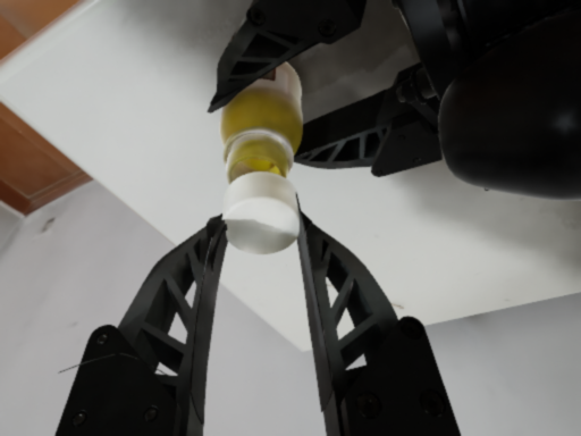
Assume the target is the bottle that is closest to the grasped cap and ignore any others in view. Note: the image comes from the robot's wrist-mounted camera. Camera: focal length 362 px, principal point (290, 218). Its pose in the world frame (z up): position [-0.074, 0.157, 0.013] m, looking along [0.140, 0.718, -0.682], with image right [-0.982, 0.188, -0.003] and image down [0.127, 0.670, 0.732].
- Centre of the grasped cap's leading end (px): (261, 201)
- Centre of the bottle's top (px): (257, 181)
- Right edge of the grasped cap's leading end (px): (298, 203)
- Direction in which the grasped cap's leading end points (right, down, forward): [-0.06, -0.68, 0.73]
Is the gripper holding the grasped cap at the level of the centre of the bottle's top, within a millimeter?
No
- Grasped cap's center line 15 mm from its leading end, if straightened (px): (259, 228)
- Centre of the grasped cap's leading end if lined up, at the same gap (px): (256, 196)
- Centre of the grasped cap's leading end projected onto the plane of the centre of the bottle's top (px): (263, 186)
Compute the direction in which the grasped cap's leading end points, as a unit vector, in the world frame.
[0.07, 0.06, -1.00]
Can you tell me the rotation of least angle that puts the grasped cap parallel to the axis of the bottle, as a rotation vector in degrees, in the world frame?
[-3, 4, 0]
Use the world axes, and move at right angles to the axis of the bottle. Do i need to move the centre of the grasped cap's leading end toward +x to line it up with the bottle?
Yes
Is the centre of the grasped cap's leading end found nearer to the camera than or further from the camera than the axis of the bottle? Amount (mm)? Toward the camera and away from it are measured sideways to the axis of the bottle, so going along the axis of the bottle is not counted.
Further, 3 mm
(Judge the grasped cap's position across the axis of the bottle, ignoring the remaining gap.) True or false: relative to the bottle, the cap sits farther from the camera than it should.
True
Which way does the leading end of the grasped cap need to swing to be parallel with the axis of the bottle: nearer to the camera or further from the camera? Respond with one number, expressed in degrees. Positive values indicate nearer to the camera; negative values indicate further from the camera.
5
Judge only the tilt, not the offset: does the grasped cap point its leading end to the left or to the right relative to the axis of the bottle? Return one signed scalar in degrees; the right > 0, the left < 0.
-3
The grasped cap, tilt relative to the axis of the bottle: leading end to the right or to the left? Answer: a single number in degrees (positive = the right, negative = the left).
-3
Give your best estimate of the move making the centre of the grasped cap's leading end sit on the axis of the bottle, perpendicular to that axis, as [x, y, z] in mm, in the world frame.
[1.5, -3.3, 0.0]
